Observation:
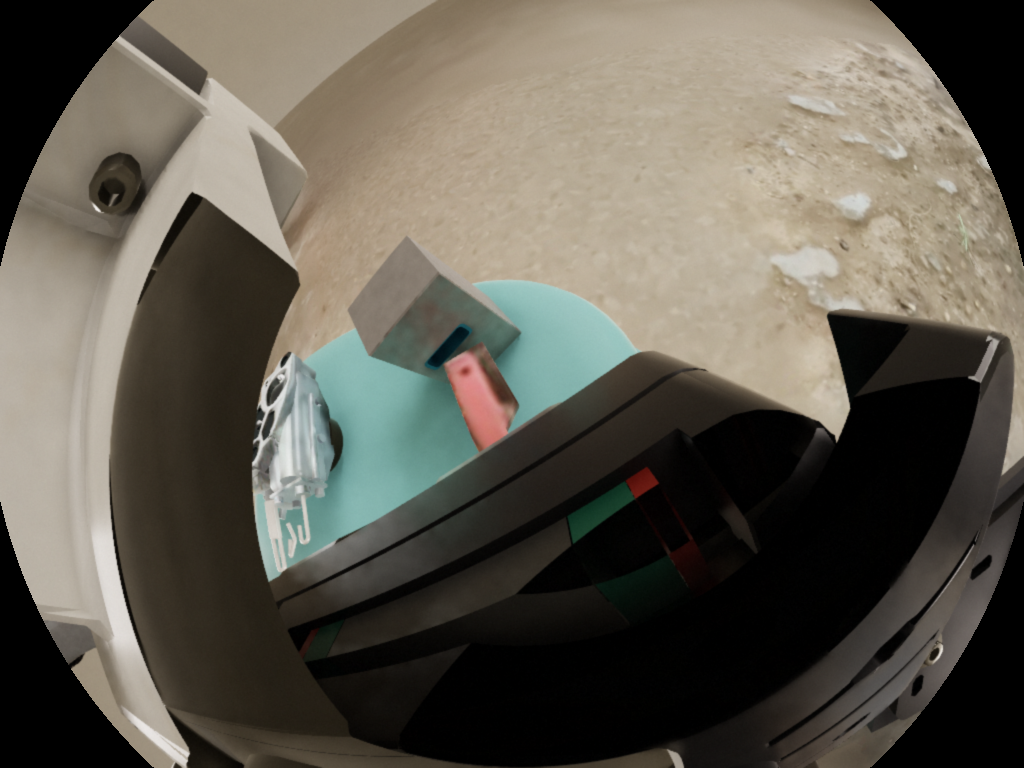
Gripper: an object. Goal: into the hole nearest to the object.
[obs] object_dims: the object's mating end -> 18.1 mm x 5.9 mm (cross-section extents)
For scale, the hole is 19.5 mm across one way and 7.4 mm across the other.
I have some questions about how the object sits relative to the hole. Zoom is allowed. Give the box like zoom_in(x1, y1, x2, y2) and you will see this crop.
zoom_in(370, 270, 560, 460)
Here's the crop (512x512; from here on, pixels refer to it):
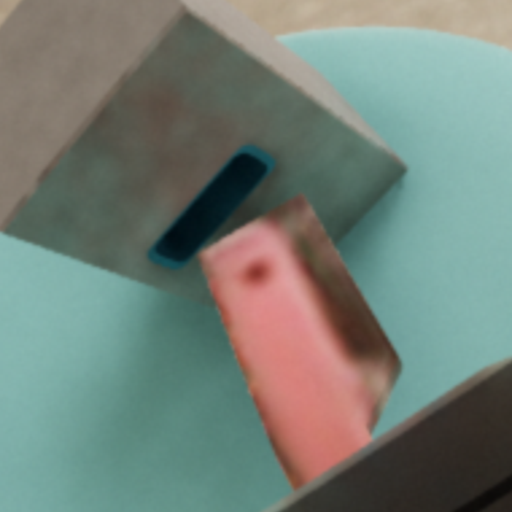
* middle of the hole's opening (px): (211, 208)
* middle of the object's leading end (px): (251, 227)
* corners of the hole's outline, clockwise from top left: (241, 149), (271, 167), (183, 264), (150, 251)
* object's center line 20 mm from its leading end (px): (306, 332)
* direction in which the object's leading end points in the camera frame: [-0.43, -0.74, 0.52]
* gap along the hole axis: 2.9 mm
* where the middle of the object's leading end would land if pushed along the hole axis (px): (242, 215)
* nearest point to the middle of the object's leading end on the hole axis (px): (220, 222)
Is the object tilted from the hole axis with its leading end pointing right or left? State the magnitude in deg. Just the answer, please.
7 deg right
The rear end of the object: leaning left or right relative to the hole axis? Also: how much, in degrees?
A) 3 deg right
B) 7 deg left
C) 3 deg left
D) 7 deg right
B
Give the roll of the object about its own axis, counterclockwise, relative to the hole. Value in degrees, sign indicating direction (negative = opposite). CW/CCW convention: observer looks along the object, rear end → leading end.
-23
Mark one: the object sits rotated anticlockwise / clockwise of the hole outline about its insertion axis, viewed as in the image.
clockwise
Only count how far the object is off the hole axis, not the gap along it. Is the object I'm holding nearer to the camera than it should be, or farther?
It's farther than it should be.
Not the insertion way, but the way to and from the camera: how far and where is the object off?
5.5 mm too far from the camera
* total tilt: 8 deg
